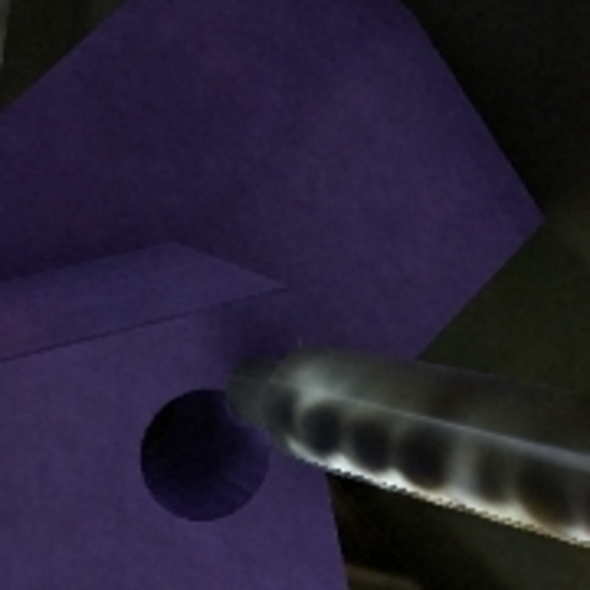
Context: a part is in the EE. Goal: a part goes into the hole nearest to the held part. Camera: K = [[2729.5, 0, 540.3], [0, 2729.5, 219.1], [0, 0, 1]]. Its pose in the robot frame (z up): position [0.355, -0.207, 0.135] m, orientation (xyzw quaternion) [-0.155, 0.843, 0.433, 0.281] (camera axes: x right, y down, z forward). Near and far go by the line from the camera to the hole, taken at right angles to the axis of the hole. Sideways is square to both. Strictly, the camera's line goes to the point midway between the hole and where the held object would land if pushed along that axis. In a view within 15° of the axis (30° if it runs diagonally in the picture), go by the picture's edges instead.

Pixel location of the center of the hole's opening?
[205, 455]
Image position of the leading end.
[258, 390]
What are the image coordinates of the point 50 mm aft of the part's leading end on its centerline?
[532, 457]
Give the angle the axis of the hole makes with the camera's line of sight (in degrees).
19°
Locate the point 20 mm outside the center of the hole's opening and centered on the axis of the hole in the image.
[276, 499]
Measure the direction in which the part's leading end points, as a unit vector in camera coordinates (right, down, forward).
[-0.47, -0.04, 0.88]
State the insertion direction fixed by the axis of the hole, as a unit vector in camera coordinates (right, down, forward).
[-0.39, -0.10, 0.91]
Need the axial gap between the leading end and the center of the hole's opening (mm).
2 mm
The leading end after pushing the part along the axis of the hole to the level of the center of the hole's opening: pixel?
[252, 387]
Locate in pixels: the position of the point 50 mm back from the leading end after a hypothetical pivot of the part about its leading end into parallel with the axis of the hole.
[474, 502]
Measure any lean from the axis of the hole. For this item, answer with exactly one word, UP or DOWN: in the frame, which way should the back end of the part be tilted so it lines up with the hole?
DOWN
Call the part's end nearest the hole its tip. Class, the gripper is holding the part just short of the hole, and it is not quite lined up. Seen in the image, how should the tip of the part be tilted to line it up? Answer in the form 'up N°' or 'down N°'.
up 5°
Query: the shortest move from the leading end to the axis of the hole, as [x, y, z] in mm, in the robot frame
[-0.1, 2.5, 6.6]
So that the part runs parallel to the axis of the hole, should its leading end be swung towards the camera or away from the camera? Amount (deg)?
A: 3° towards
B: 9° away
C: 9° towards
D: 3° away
D
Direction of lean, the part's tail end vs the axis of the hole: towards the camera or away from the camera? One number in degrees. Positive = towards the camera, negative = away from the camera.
-3
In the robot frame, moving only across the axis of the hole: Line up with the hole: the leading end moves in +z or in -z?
+z
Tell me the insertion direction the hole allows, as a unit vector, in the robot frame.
[0.67, 0.70, -0.25]
